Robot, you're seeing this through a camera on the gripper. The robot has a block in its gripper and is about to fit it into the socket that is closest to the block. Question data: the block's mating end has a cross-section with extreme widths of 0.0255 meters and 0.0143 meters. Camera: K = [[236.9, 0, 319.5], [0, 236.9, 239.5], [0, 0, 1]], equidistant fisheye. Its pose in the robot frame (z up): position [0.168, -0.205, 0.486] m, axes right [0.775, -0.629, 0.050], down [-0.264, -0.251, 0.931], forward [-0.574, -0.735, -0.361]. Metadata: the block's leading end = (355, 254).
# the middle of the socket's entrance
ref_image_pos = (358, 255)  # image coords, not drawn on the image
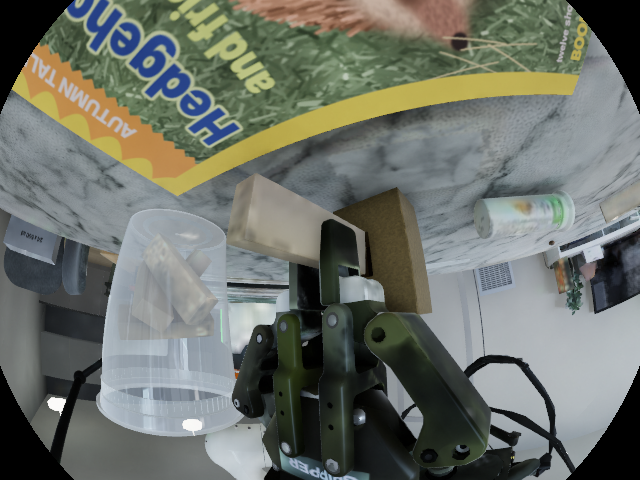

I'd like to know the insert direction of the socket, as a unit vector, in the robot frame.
[0.00, -1.00, 0.00]

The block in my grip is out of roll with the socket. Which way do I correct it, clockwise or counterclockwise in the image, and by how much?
Counterclockwise, by 6°.

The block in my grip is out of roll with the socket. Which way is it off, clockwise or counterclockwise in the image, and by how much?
Clockwise, by 6°.

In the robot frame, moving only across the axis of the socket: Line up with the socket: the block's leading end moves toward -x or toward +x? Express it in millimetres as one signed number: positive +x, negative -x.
1.3

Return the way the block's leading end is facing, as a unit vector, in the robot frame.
[0.02, -1.00, 0.01]

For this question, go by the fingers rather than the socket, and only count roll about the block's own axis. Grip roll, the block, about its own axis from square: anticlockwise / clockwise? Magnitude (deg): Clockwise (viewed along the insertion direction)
clockwise, 7°

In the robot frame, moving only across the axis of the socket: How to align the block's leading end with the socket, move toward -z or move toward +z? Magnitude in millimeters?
+z, 1.0 mm

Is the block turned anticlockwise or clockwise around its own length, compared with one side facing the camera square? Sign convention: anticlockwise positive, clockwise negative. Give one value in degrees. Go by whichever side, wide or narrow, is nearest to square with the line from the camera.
26
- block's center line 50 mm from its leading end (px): (290, 228)
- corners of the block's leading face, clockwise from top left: (345, 235), (365, 230), (366, 274), (344, 277)
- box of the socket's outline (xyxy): [345, 230, 373, 280]
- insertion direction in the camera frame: [0.63, 0.25, 0.74]
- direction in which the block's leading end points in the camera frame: [0.65, 0.26, 0.72]
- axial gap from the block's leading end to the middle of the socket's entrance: 1.5 mm
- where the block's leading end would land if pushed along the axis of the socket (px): (356, 254)
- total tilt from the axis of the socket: 2°
